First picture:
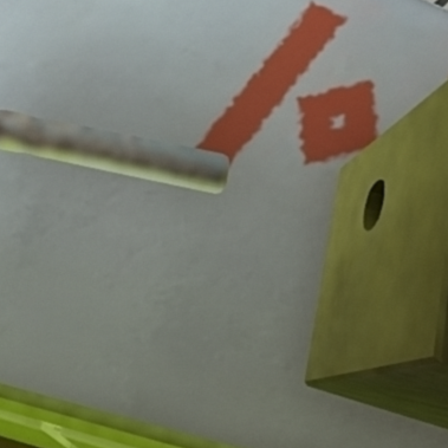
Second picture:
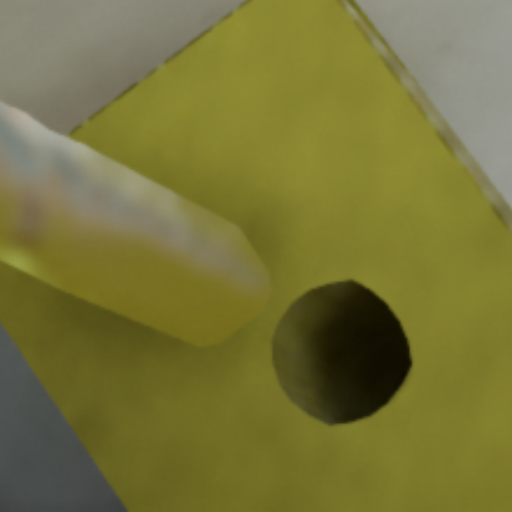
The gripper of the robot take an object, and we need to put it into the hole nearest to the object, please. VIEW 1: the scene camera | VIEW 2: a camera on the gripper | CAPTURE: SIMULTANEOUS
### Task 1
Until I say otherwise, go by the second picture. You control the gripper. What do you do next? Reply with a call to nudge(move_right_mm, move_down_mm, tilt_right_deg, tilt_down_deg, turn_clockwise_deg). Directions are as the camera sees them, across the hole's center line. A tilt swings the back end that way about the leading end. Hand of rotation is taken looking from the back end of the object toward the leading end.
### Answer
nudge(2.1, 1.0, 5, 1, 0)
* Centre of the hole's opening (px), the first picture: (373, 204)
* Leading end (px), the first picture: (226, 175)
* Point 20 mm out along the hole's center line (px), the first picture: (233, 164)
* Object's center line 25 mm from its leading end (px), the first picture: (55, 139)
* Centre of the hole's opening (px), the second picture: (341, 351)
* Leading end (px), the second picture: (217, 285)
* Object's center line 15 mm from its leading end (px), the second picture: (110, 233)
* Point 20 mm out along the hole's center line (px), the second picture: (262, 305)
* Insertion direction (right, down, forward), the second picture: [0.31, 0.34, 0.89]
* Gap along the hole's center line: 2.03 cm
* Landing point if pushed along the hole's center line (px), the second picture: (302, 334)
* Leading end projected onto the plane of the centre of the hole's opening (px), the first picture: (367, 216)

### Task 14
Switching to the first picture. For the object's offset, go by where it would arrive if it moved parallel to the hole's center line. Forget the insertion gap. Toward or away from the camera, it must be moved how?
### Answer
Toward the camera
